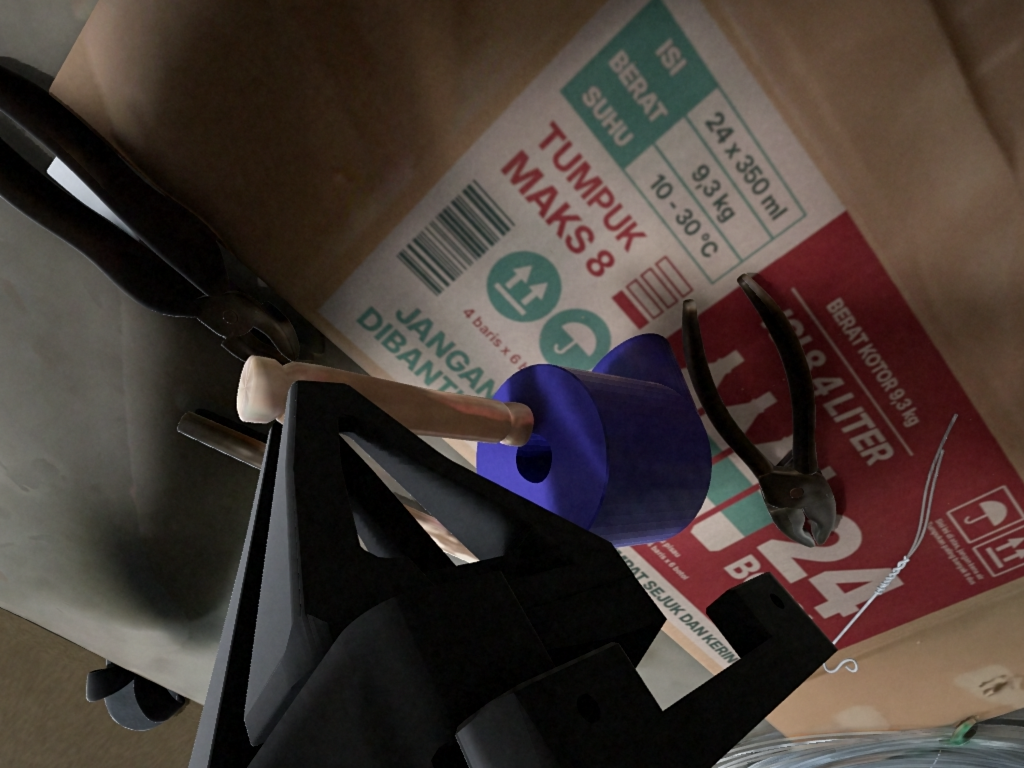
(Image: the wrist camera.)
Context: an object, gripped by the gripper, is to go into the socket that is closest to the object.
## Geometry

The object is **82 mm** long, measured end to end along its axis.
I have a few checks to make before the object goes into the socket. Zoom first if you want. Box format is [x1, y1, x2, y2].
[350, 310, 640, 600]
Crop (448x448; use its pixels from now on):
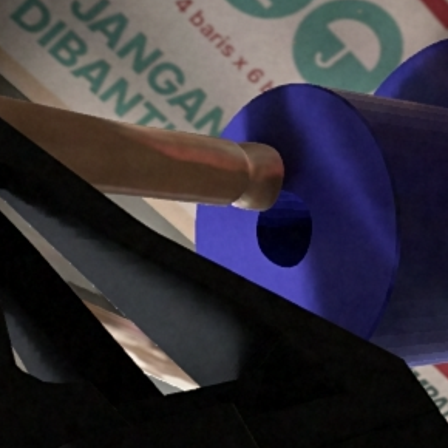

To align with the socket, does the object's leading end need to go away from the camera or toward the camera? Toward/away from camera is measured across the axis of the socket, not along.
toward

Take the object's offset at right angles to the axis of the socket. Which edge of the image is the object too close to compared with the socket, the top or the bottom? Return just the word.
top

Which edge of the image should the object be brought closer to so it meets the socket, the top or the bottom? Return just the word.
bottom

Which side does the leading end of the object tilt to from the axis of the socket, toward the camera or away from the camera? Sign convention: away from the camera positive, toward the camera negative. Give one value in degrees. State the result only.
-4

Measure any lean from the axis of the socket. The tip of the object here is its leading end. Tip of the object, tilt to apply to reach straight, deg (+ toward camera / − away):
-4°

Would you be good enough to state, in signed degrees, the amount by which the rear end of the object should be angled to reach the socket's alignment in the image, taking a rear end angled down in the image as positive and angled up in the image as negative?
+3°

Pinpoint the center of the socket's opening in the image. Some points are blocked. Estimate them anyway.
x=283, y=228

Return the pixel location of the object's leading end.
x=262, y=177

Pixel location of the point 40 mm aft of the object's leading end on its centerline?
x=88, y=153

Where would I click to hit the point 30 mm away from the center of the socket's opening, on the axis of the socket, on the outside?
x=162, y=225

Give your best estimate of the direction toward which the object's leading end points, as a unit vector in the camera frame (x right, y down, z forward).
[0.79, 0.15, 0.59]

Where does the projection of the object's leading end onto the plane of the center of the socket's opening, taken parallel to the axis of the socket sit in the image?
x=270, y=178

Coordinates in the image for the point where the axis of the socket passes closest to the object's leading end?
x=275, y=228
